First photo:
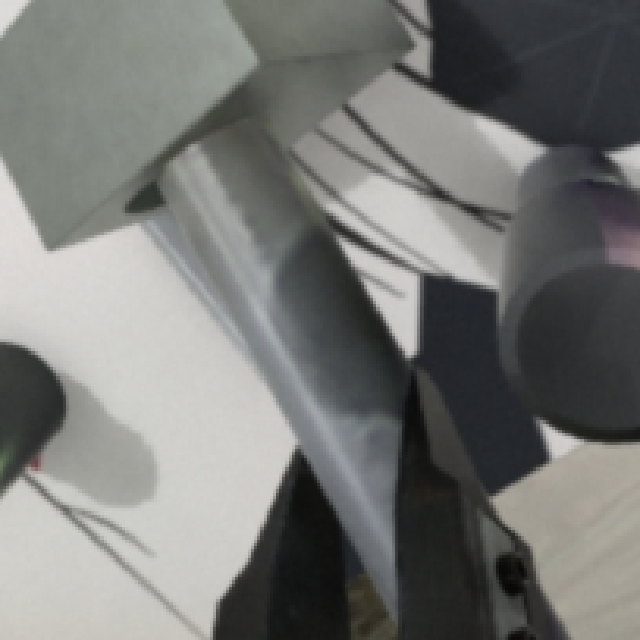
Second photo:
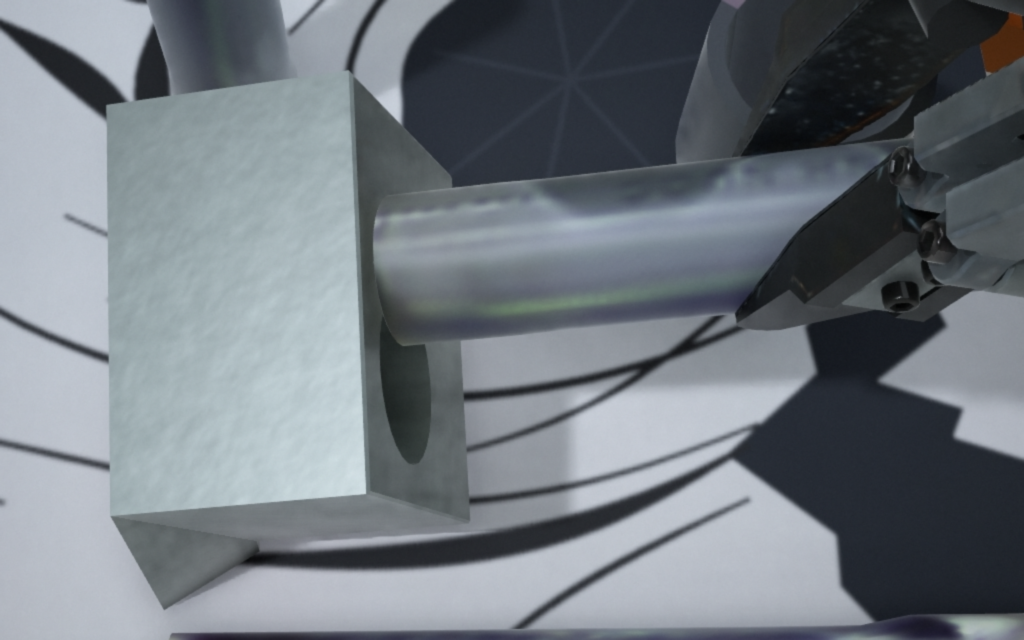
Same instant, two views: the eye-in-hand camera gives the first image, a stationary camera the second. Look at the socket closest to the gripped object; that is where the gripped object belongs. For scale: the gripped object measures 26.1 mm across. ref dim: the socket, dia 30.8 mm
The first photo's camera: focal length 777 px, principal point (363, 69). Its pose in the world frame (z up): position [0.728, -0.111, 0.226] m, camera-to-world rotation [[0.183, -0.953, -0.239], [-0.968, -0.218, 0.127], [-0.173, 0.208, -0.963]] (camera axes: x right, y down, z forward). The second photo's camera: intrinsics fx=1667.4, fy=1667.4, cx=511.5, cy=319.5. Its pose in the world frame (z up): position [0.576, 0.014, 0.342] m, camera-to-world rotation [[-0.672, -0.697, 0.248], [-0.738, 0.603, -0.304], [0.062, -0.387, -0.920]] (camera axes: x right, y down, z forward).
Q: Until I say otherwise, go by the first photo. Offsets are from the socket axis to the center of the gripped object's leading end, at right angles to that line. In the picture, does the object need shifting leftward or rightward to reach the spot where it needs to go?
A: It needs shifting leftward.

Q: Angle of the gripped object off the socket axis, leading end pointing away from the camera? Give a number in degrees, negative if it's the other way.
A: -1

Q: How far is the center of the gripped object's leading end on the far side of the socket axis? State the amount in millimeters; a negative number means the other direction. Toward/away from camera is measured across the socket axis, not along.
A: -17.5
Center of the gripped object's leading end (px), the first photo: (213, 149)
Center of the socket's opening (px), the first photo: (187, 178)
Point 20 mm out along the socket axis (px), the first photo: (230, 254)
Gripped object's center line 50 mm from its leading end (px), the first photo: (335, 366)
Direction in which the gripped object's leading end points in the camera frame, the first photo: [-0.52, -0.83, 0.22]
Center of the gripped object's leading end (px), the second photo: (395, 270)
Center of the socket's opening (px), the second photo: (406, 377)
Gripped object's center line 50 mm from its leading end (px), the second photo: (682, 241)
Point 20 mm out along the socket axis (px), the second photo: (517, 365)
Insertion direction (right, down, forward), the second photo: [-0.97, 0.10, 0.21]
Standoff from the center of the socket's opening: 1.3 mm
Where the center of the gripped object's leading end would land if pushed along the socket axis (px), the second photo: (388, 271)
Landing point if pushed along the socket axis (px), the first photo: (210, 144)
